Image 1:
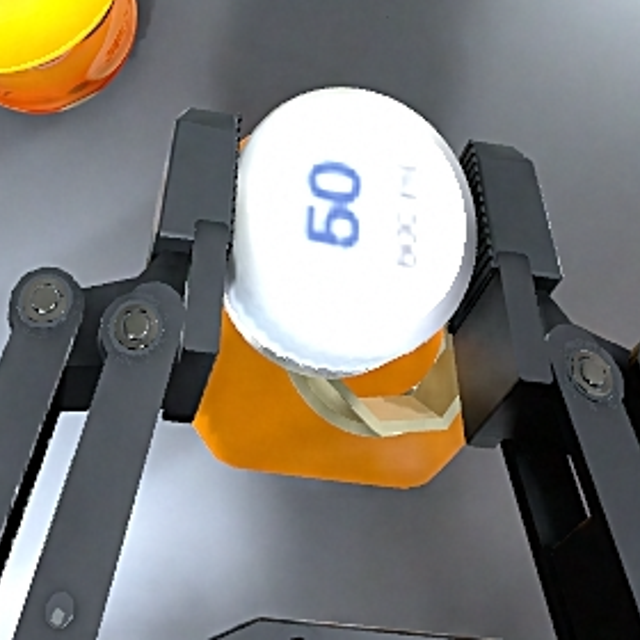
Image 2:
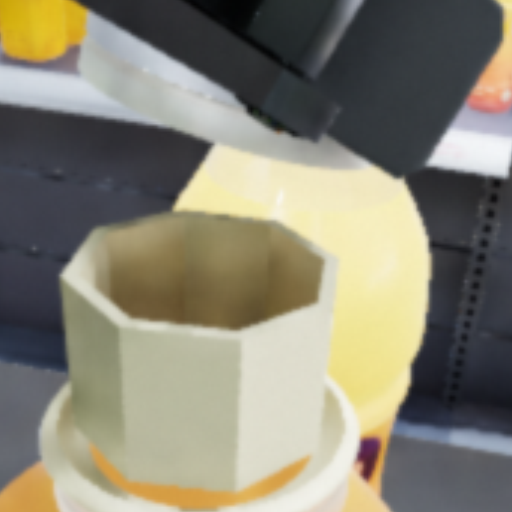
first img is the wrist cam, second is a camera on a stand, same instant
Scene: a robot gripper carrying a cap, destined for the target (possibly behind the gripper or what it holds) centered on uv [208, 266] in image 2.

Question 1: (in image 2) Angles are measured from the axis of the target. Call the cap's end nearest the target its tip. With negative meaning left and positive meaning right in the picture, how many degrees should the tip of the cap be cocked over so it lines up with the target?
13°
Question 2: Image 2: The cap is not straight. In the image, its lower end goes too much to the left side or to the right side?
left
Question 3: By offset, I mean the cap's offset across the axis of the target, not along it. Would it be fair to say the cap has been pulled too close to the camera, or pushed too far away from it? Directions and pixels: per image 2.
pushed
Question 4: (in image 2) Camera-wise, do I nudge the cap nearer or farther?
nearer
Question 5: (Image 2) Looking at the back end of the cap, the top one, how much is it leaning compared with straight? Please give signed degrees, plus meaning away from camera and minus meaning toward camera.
+6°
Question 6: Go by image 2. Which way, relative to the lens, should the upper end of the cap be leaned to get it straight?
Toward the lens
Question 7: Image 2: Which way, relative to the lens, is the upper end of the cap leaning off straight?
Away from the lens
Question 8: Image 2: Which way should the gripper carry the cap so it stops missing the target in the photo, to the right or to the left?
It should carry it to the left.
